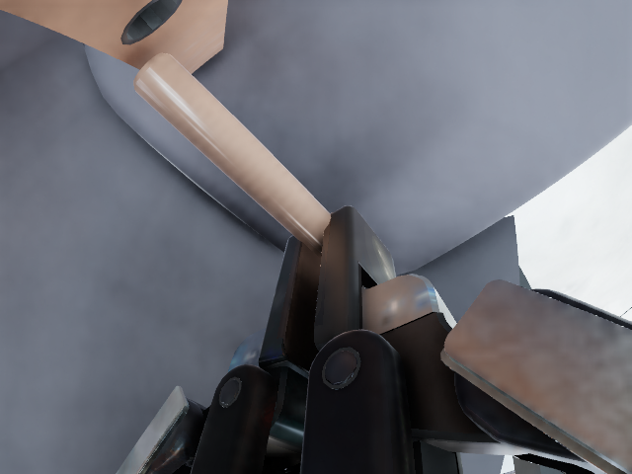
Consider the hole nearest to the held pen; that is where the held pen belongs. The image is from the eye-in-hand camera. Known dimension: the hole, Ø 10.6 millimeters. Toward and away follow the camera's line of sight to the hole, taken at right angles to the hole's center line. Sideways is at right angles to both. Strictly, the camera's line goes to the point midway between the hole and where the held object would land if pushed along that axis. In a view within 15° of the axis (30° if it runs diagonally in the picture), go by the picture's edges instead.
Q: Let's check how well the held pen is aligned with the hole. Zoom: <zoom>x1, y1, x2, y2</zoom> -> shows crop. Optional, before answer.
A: <zoom>20, 0, 320, 300</zoom>
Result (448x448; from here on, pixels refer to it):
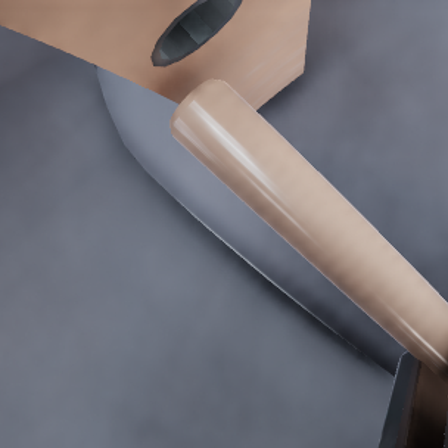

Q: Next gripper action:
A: Swing the held pen's tail end 5° left, pivoting on its leading end. Shift the held pen 6 mm right and 8 mm closer to the camera. Then guide it straight in.

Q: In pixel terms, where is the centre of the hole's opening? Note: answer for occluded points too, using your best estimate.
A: (197, 27)

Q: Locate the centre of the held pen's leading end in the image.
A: (191, 102)

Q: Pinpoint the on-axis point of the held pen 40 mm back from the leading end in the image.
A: (396, 297)

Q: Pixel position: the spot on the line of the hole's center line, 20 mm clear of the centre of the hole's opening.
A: (302, 148)

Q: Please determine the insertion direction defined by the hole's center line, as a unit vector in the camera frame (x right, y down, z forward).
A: [-0.56, -0.65, -0.51]

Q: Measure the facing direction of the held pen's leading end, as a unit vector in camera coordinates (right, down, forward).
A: [-0.62, -0.58, -0.53]

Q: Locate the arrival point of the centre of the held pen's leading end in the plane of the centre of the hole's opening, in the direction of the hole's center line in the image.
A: (170, 77)

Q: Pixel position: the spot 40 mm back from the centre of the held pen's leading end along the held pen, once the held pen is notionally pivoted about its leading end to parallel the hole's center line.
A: (380, 314)
